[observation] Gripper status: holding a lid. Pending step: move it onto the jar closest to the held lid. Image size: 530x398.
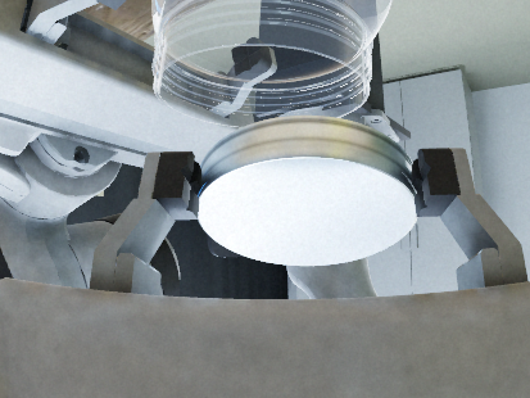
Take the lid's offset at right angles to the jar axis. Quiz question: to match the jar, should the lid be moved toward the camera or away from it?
Toward it
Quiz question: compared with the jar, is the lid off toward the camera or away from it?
Away from it
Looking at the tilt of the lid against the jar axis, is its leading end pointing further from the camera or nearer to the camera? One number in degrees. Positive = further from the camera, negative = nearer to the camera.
25
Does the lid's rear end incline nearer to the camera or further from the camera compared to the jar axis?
Nearer
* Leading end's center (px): (307, 190)
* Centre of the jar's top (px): (261, 96)
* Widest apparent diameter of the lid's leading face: 217 px
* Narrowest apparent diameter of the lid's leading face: 124 px
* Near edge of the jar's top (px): (254, 43)
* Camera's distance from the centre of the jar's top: 13.9 cm
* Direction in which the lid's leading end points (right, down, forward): [-0.04, -0.80, 0.60]
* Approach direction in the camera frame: [-0.03, -0.98, 0.20]
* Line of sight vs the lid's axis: 57 degrees
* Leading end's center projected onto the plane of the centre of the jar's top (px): (306, 116)
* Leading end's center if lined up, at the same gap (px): (259, 181)
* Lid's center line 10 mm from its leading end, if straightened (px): (307, 216)
